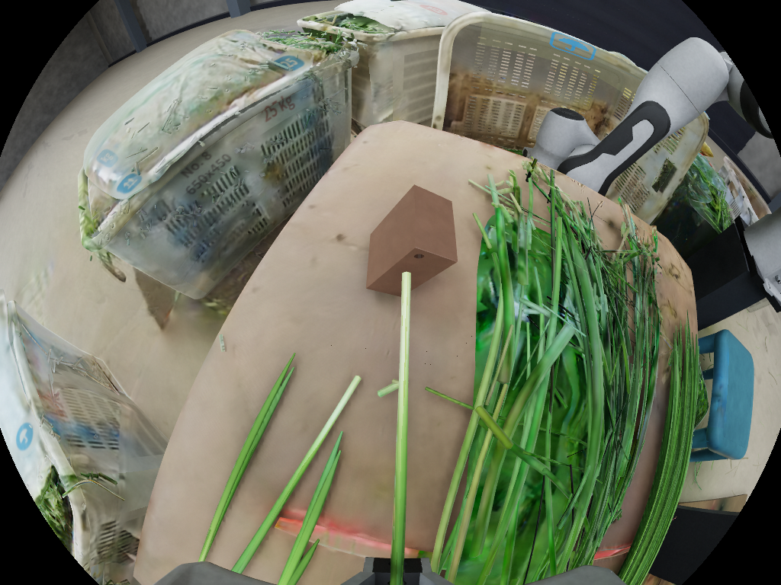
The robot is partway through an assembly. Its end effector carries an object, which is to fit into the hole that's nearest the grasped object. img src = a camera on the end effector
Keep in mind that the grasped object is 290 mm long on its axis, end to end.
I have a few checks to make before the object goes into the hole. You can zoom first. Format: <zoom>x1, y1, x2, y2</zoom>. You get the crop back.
<zoom>350, 230, 450, 330</zoom>
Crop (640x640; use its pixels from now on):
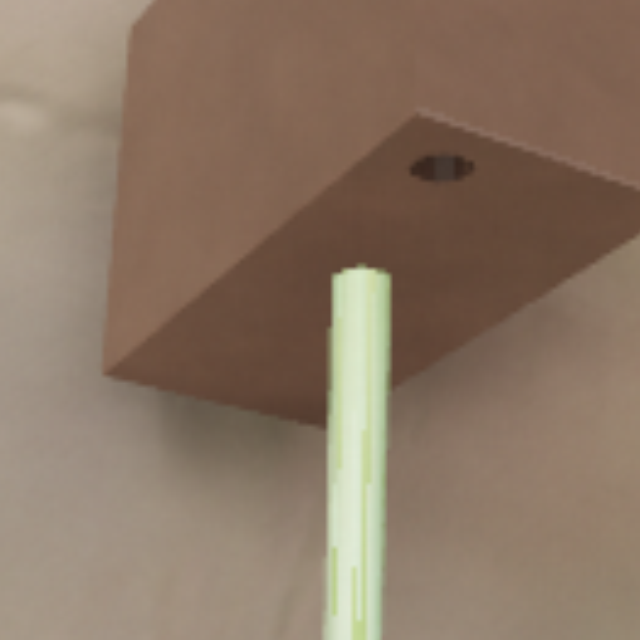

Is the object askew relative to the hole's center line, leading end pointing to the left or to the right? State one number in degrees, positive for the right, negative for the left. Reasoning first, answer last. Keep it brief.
Leading end at (361, 266)
20 mm back along its center line: (357, 495)
If it were straight, that would be at (358, 487)
The difference has a component of 1.4 px to the left
At about 12.24 px/mm, that's 1.4 / 12.24 = 0.1 mm
Its back end leans asin(0.1 / 20) = 0° that way
Final answer: 0

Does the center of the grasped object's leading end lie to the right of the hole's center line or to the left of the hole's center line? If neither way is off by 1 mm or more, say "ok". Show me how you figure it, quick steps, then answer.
Leading end at (361, 266), hole at (441, 168)
Gap along the axis ≈ 10.0 mm
Pushed straight in, it lands at (363, 165)
Its miss has a component of 78.9 px to the left
Scale that way ≈ 11.37 px/mm
Offset = 78.9 / 11.37 = 6.9 mm
Final answer: left

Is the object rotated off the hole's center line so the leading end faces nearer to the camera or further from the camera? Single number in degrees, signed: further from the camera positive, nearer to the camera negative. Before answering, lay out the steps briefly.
Leading end at (361, 266)
20 mm back along its center line: (357, 495)
If it were straight, that would be at (358, 487)
The difference has a component of 10.7 px further from the camera
At about 4.2 px/mm, that's 10.7 / 4.2 = 2.5 mm
Its back end leans asin(2.5 / 20) = 7° that way, so its leading end points nearer to the camera
Final answer: -7

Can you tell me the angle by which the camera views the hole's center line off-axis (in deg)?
60°

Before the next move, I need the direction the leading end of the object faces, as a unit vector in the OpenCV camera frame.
[0.03, -0.96, 0.27]

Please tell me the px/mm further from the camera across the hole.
5.7
